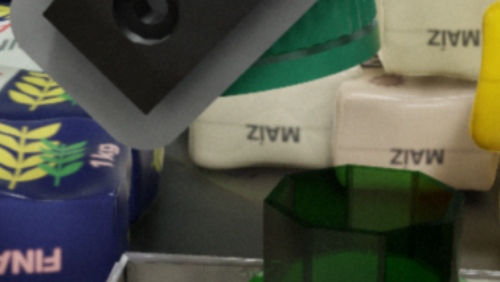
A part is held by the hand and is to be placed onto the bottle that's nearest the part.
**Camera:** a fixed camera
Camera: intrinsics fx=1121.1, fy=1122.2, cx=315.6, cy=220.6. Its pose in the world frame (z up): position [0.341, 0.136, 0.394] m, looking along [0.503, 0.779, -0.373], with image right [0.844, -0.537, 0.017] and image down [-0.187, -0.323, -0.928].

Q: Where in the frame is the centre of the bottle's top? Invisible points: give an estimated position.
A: (365, 196)

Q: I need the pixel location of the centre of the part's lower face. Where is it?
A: (253, 62)

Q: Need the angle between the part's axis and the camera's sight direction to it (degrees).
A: 78°

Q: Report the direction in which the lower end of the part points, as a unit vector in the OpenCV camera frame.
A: [0.14, 0.93, 0.35]

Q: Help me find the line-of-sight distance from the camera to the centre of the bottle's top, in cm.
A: 14.4 cm

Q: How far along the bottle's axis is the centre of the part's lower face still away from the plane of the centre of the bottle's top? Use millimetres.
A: 17.2 mm

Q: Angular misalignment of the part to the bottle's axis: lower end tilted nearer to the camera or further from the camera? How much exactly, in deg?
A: nearer, 1°

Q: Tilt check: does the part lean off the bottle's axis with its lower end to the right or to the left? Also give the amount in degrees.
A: right, 9°

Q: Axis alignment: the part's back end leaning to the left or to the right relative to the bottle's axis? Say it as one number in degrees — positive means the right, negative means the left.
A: -9

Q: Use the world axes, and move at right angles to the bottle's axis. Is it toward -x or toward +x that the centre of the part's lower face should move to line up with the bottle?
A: +x

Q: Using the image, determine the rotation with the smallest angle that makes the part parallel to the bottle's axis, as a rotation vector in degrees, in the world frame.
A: [6, 7, 0]

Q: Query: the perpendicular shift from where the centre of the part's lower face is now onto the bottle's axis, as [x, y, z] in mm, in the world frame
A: [12.0, -7.8, 0.0]

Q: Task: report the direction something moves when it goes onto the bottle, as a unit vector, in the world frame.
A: [0.00, 0.00, -1.00]

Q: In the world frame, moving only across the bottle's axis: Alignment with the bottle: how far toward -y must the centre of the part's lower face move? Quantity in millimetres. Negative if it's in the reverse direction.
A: 7.8
